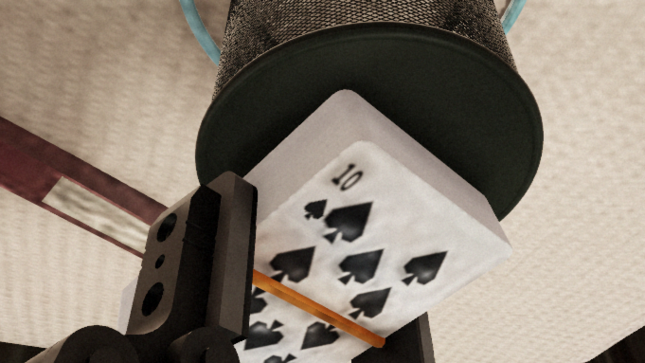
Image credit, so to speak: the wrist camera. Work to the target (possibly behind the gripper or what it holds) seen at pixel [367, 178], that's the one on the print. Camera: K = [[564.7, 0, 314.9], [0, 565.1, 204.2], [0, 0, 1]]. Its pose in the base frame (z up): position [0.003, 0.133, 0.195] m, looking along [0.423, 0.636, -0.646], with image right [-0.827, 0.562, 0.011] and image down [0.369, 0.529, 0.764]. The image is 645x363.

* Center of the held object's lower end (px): [300, 247]
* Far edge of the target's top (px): [364, 272]
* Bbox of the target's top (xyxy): [195, 28, 544, 272]
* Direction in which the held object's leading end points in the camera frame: [-0.14, -0.68, 0.72]
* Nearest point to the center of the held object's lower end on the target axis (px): [370, 206]
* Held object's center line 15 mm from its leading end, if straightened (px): [300, 297]
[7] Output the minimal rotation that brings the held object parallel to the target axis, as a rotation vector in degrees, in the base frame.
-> [-1, 10, 0]
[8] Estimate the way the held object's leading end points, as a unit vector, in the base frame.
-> [0.17, 0.01, -0.99]
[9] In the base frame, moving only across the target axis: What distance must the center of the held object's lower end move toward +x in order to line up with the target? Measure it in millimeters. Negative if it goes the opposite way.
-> -23.2
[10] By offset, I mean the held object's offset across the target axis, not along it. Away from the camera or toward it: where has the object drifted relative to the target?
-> Away from it
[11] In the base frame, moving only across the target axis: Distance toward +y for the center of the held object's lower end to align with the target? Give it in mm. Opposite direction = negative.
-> -4.0
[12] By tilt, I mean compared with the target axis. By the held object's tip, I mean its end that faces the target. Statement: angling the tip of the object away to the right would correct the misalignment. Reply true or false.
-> true
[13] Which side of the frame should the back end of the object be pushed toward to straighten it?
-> Left
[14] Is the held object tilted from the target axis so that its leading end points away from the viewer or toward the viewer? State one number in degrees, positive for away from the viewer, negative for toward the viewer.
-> 6
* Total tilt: 10 deg
